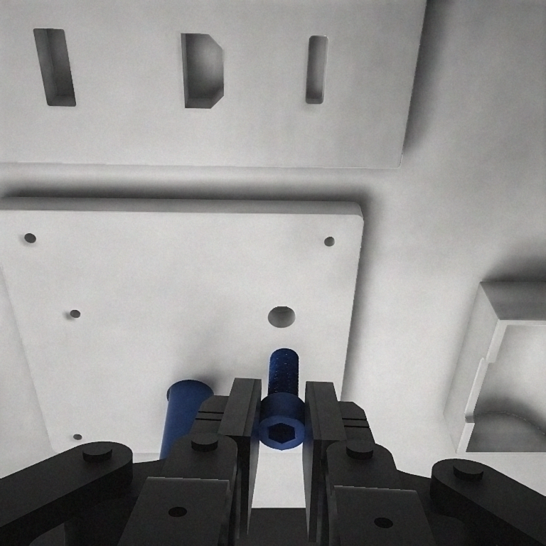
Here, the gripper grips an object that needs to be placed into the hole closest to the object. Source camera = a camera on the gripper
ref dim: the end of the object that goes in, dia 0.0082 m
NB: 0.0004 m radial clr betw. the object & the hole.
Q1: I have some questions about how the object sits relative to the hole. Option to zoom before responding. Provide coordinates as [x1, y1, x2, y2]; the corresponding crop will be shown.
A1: [160, 220, 390, 450]
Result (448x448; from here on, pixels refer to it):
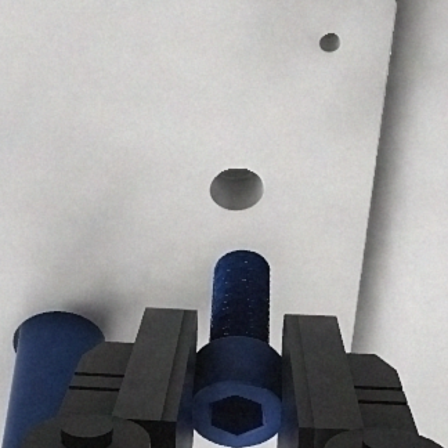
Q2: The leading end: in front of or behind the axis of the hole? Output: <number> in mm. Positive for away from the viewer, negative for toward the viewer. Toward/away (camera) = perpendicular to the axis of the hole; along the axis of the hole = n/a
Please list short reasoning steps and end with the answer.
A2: Leading end at (242, 268), hole at (237, 189)
Gap along the axis ≈ 26.7 mm
Pushed straight in, it lands at (236, 158)
Its miss has a component of 31.6 px toward the viewer
Scale that way ≈ 4.63 px/mm
Offset = 31.6 / 4.63 = 6.8 mm
=> -6.8
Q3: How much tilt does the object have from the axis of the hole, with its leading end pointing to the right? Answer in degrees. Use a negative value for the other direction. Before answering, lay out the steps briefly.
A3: Leading end at (242, 268)
20 mm back along its center line: (238, 367)
If it were straight, that would be at (247, 371)
The difference has a component of 9.3 px to the left
At about 7.43 px/mm, that's 9.3 / 7.43 = 1.3 mm
Its back end leans asin(1.3 / 20) = 4° that way, so its leading end points to the right
=> 4
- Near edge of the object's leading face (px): (241, 247)
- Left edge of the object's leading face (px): (214, 268)
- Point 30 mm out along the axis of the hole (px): (244, 317)
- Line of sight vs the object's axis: 41 degrees
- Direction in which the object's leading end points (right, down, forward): [0.04, -0.55, 0.83]
